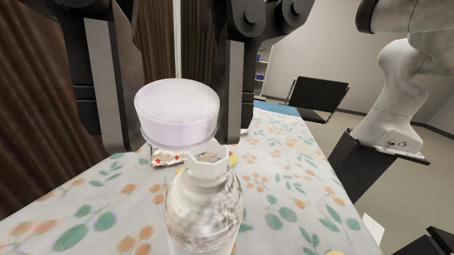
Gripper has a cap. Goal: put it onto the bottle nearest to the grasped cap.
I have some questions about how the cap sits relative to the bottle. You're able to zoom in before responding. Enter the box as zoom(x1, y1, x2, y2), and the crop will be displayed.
zoom(50, 30, 260, 240)
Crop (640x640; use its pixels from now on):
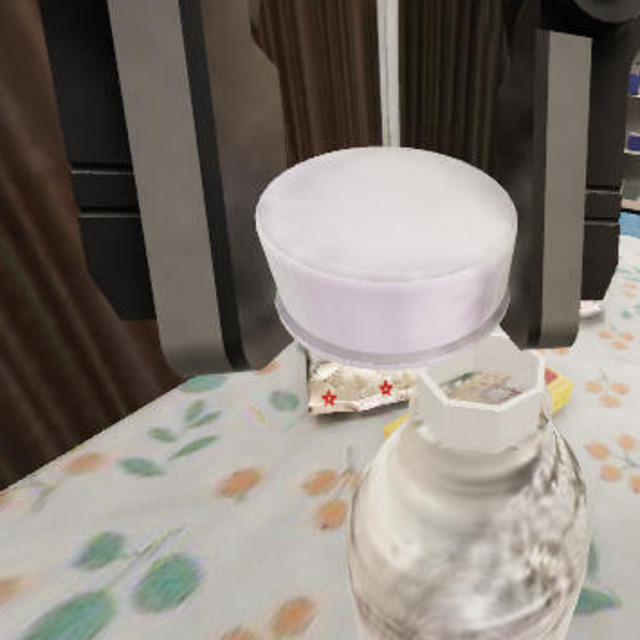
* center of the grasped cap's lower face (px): (402, 282)
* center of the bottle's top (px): (484, 364)
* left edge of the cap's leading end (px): (281, 277)
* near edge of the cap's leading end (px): (389, 372)
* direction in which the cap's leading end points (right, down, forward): [-0.18, 0.71, 0.68]
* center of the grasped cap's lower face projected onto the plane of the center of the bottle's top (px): (408, 401)
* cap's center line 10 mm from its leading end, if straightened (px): (399, 215)

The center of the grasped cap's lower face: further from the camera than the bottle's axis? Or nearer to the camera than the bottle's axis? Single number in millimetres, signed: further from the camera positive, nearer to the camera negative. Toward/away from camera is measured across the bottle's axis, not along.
-10

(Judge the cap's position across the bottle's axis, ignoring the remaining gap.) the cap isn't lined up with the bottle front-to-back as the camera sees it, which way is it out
forward, toward the camera

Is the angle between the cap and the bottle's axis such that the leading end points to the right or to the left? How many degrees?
left, 1 deg

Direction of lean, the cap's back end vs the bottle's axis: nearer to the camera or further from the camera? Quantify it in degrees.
nearer, 16 deg

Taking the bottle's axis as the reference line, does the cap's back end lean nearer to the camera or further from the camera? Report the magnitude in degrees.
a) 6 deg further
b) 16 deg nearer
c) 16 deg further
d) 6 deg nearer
b

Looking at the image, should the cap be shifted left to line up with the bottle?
No
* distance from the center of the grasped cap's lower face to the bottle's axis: 17 mm
